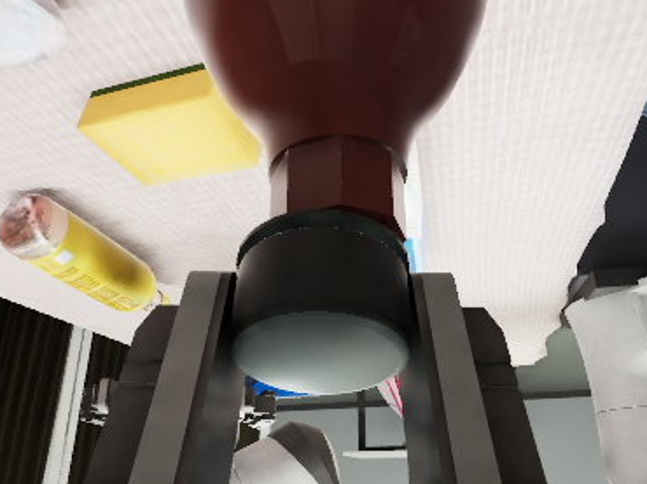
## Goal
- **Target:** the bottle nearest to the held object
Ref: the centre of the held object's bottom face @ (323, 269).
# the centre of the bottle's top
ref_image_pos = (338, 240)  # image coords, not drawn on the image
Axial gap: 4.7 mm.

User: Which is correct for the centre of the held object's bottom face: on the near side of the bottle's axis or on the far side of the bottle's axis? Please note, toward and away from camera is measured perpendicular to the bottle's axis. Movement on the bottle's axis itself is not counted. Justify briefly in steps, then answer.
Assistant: Leading end at (323, 269), bottle at (338, 240)
Gap along the axis ≈ 4.7 mm
Pushed straight on, it lands at (323, 244)
Its miss has a component of 4.5 px to the far side
Scale that way ≈ 2.6 px/mm
Offset = 4.5 / 2.6 = 1.7 mm
So: far side
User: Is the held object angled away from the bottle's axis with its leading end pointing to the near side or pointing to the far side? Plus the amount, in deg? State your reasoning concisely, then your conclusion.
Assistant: If it were straight, the held object would be seen about 66° from end-on
It's seen about 53° from end-on
Its rear end leans 66 - 53 = 13° to the near side, so its leading end points to the far side
So: far side, 13°
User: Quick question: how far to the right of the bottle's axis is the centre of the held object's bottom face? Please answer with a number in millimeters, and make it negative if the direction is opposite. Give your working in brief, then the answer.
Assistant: Leading end at (323, 269), bottle at (338, 240)
Gap along the axis ≈ 4.7 mm
Pushed straight on, it lands at (323, 244)
Its miss has a component of 15.2 px left
Scale that way ≈ 5.7 px/mm
Offset = 15.2 / 5.7 = 2.7 mm
So: -2.7
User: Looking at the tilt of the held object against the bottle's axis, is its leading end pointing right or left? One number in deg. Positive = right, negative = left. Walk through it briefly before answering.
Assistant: Leading end at (323, 269)
10 mm back along its center line: (321, 318)
If it were straight, that would be at (323, 324)
The difference has a component of 1.3 px left
At about 6.02 px/mm, that's 1.3 / 6.02 = 0.2 mm
Its rear end leans asin(0.2 / 10) = 1° that way, so its leading end points right
So: +1
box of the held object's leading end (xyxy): [236, 209, 409, 314]
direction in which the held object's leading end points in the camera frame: [0.01, -0.86, 0.51]
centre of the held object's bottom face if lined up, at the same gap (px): (338, 265)
